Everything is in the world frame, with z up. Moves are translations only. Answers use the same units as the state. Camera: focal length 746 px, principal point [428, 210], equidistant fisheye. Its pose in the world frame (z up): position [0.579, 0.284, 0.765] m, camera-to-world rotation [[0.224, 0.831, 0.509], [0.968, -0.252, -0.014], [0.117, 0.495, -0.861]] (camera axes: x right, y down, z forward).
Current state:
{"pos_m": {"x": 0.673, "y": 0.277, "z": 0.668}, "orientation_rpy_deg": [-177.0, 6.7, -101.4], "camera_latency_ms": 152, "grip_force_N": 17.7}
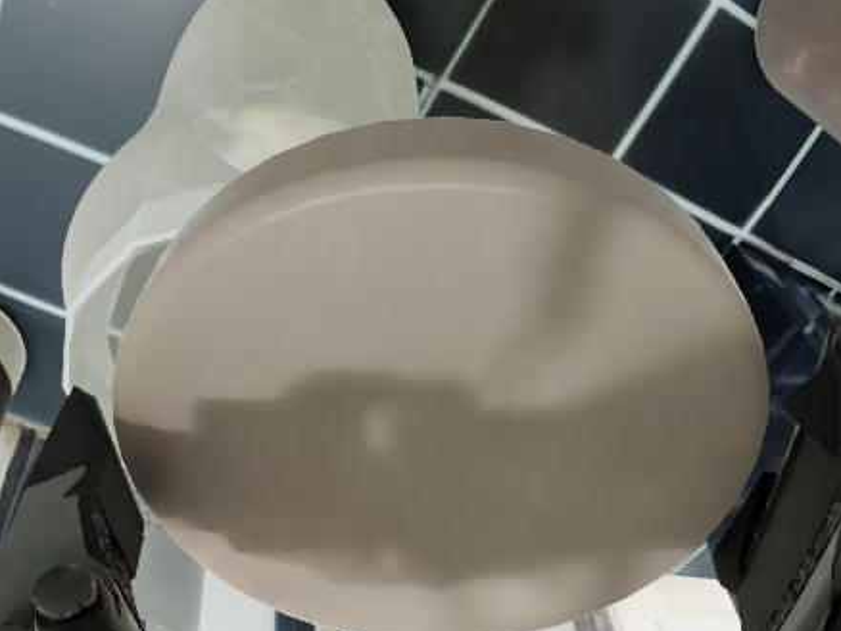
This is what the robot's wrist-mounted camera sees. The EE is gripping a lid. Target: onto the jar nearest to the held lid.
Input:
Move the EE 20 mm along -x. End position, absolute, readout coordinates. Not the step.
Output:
{"x": 0.653, "y": 0.277, "z": 0.668}
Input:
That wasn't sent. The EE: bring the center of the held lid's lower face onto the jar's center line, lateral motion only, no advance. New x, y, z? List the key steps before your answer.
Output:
Now at {"x": 0.673, "y": 0.277, "z": 0.668}
Move by {"x": -0.001, "y": -0.034, "z": 0.000}
x: 0.673 - 0.001 = 0.672
y: 0.277 - 0.034 = 0.243
z: 0.668 + 0.000 = 0.668
Answer: {"x": 0.672, "y": 0.243, "z": 0.668}
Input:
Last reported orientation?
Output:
[-177.0, 6.7, -101.4]
